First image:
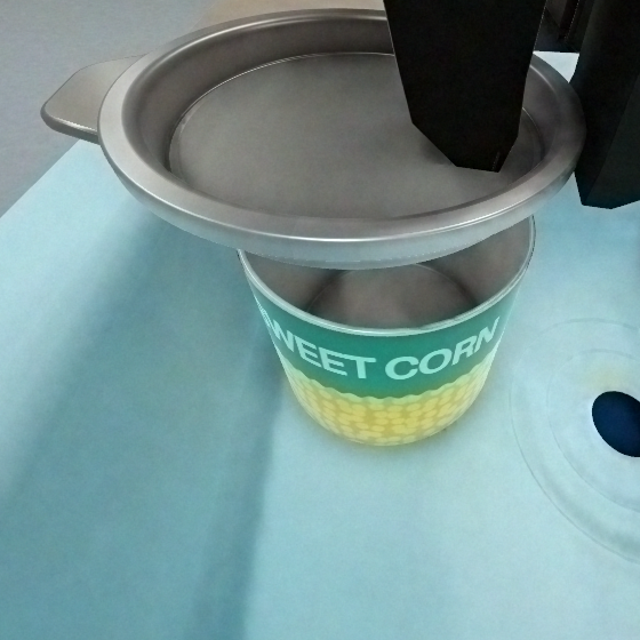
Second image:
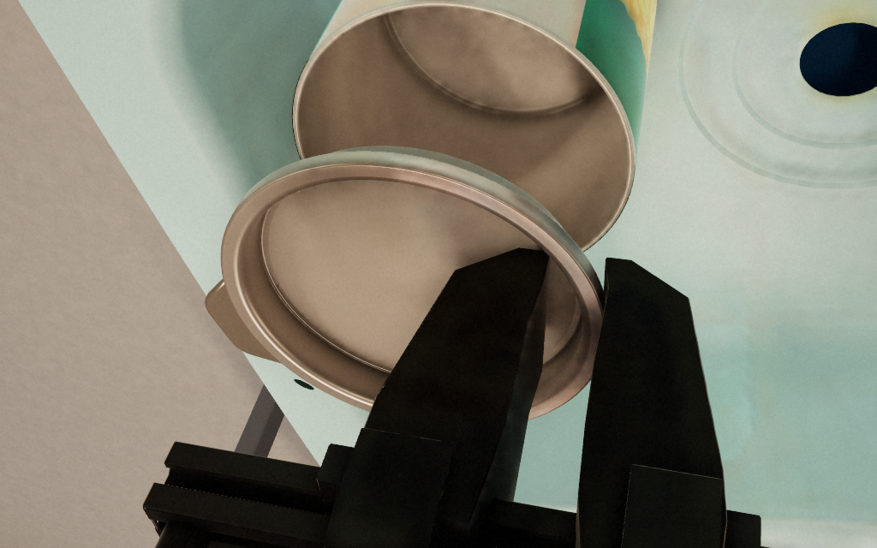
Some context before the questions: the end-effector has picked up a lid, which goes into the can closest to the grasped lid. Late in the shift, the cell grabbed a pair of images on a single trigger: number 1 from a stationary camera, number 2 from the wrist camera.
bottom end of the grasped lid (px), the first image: [369, 135]
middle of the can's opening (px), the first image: [393, 206]
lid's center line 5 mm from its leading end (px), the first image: [367, 105]
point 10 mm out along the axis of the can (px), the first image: [393, 167]
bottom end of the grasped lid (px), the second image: [421, 274]
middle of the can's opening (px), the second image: [458, 157]
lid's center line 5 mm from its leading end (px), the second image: [413, 297]
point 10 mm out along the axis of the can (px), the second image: [445, 195]
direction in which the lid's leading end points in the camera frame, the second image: [0.23, -0.72, 0.66]
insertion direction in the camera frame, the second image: [0.22, -0.71, 0.67]
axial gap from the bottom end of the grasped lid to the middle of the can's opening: 21 mm
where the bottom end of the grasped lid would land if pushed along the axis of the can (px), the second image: [448, 190]
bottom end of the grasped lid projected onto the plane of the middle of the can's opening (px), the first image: [373, 230]
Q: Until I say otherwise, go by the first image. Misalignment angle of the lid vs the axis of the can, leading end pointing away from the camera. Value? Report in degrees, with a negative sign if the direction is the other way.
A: 0
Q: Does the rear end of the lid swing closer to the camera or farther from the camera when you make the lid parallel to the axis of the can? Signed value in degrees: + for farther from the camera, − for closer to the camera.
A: 0
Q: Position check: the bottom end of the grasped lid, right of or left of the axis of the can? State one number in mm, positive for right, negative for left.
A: -4
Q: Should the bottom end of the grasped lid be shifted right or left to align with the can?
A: right
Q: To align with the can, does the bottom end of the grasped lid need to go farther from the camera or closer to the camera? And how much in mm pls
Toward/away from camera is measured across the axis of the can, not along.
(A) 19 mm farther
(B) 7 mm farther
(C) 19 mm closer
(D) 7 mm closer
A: B
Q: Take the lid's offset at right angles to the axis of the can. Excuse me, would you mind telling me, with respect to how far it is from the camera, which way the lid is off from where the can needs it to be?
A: Too near the camera
